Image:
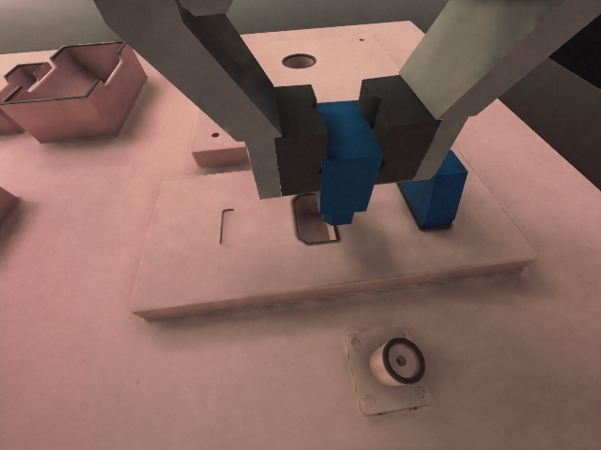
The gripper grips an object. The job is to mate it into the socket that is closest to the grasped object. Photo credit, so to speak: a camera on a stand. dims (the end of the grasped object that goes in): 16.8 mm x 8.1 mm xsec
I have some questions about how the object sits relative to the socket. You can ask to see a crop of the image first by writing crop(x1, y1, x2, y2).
crop(200, 80, 420, 300)
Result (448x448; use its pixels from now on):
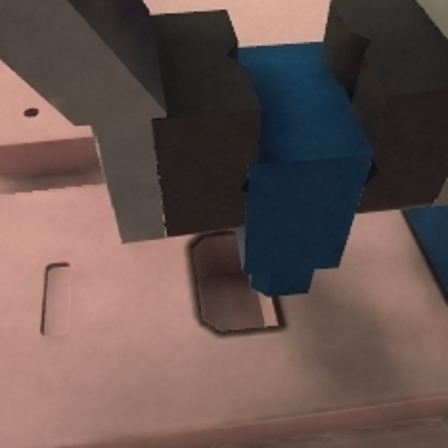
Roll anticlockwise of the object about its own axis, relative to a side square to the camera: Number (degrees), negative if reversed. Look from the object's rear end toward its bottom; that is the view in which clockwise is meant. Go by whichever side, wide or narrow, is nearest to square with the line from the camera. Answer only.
15.1
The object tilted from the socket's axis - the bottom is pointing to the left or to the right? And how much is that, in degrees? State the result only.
Left, 0.4°
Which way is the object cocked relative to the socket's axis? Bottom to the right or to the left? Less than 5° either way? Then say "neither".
neither
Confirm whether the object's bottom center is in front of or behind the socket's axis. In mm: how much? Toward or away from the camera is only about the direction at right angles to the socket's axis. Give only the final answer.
In front, 0.4 mm
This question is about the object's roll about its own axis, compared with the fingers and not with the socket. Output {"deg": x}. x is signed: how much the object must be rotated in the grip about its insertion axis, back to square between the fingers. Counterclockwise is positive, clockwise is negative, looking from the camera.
{"deg": 2.8}
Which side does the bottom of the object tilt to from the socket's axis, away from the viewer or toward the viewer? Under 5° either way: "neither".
neither
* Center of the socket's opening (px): (231, 276)
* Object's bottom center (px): (270, 250)
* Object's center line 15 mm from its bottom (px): (280, 172)
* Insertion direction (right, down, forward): [0.03, 0.57, 0.82]
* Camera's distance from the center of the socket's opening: 8.1 cm
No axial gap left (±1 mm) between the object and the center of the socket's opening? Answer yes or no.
No
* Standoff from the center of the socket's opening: 7.6 mm
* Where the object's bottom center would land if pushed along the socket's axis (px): (267, 281)
